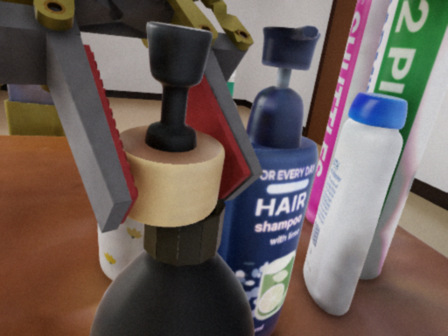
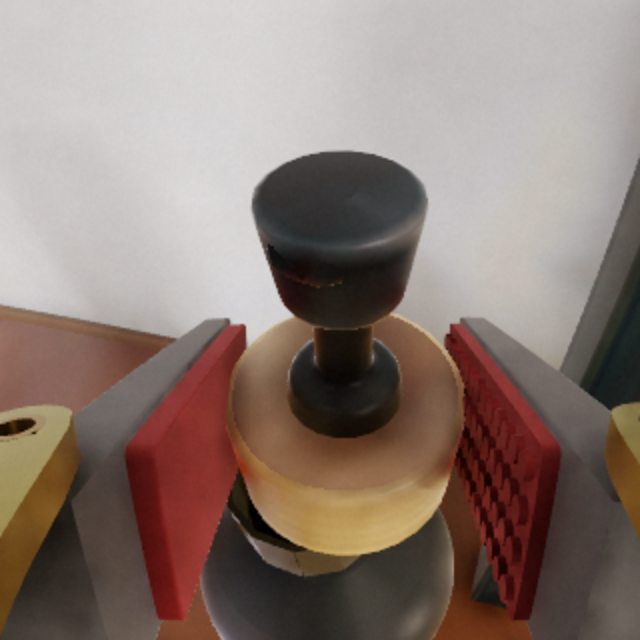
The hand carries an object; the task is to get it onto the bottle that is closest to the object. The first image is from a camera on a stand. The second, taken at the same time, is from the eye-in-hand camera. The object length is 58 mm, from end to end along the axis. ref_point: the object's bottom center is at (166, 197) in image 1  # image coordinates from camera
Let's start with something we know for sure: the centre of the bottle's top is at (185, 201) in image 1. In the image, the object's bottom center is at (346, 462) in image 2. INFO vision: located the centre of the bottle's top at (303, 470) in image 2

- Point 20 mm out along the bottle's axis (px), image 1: (189, 152)
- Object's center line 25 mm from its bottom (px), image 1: (171, 133)
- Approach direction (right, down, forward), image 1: [-0.11, 0.93, 0.36]
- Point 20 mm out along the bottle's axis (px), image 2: (292, 419)
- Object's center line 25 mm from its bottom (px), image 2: (344, 377)
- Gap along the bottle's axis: 3 mm
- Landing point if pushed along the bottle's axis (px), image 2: (347, 469)
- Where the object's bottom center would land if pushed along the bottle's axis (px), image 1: (166, 205)

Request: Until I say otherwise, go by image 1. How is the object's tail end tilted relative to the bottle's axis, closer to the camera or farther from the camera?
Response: Closer

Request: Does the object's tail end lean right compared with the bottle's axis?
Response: Yes

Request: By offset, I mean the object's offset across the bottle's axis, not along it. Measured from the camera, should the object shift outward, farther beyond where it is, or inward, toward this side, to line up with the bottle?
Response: Outward

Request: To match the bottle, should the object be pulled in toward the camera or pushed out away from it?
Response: Pushed out

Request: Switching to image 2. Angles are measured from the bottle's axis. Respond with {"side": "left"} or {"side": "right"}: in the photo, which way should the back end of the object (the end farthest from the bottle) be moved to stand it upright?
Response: {"side": "left"}
